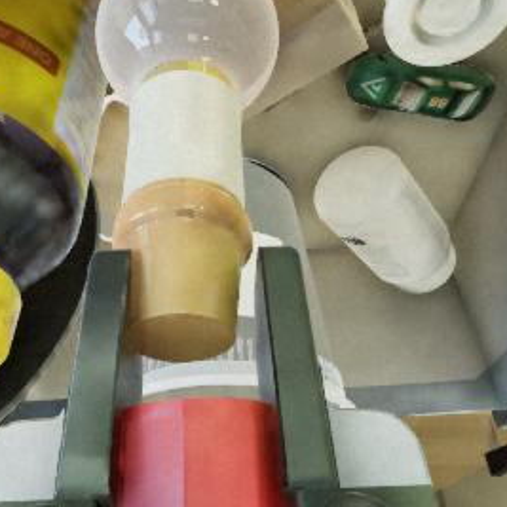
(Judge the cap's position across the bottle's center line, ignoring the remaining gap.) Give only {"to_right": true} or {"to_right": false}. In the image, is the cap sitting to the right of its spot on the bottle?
{"to_right": true}
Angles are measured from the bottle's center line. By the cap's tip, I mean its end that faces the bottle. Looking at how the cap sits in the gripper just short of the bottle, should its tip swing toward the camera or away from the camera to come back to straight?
Its tip should swing 9° away from the camera.
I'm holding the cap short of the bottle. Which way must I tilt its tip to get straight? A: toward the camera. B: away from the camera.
B
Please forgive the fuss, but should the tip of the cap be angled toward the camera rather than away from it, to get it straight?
No
